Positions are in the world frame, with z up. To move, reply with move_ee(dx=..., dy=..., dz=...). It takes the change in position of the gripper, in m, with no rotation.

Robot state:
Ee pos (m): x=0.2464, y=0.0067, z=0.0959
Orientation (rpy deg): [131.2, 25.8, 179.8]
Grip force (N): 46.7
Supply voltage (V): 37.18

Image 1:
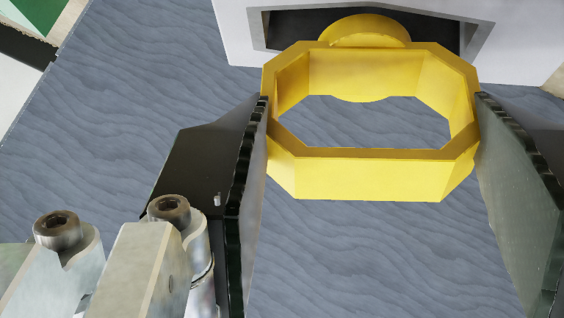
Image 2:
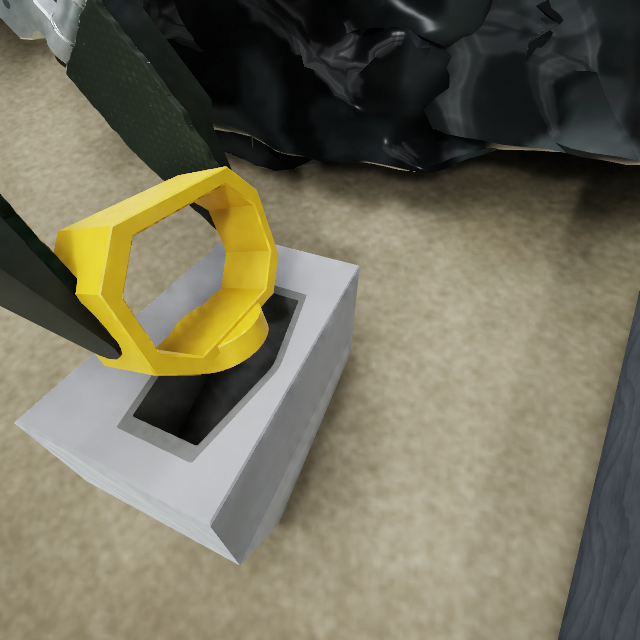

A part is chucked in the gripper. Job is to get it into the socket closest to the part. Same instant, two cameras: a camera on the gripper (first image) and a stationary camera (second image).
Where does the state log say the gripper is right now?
x=0.2464, y=0.0067, z=0.0959
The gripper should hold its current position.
move_ee(dx=0.0000, dy=0.0000, dz=0.0000)
